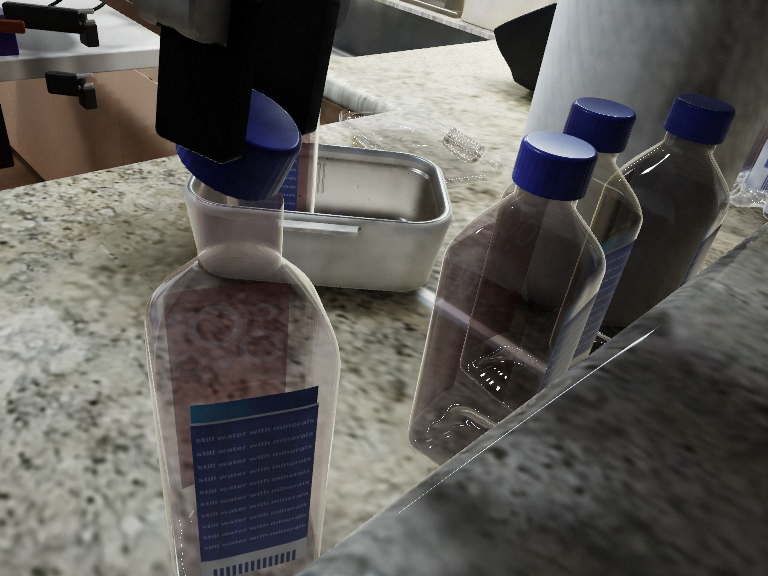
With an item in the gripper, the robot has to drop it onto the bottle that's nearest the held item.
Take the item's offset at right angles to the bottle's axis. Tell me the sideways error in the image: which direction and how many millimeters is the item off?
Left, 2 mm
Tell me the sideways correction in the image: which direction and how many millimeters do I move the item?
Right, 2 mm
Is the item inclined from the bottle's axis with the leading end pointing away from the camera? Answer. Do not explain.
yes
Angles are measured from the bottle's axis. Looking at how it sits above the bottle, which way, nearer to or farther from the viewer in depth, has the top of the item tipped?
Toward the viewer
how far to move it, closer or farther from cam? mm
closer, 1 mm
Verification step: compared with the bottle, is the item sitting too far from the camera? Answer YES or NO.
YES
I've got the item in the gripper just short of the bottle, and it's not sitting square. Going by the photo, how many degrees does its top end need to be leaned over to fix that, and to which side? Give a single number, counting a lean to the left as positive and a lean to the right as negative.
22°
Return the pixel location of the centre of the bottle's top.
(239, 198)
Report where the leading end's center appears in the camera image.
(230, 162)
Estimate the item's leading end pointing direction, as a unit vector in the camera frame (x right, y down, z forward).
[-0.52, 0.64, 0.57]
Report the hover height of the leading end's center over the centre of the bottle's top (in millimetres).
11
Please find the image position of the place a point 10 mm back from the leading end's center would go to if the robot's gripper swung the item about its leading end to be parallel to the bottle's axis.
(229, 128)
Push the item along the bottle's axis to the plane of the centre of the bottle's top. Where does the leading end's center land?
(230, 196)
